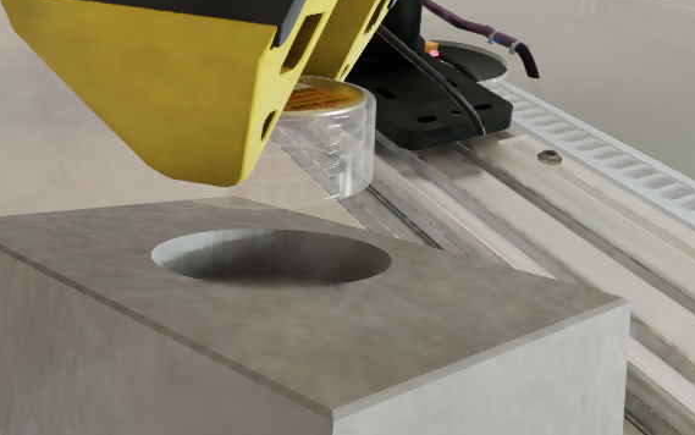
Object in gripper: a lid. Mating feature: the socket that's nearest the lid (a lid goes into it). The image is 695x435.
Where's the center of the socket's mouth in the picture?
[274, 253]
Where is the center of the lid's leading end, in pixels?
[266, 172]
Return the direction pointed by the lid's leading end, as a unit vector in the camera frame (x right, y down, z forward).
[-0.06, 0.99, 0.16]
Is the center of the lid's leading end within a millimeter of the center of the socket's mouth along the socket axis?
No
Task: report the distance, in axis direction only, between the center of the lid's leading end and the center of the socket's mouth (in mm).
15
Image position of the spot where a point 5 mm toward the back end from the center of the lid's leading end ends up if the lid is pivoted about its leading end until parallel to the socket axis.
[267, 144]
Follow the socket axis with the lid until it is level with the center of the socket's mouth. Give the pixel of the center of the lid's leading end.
[260, 252]
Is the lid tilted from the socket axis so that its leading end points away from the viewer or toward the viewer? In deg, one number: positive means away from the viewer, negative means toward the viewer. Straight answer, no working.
10
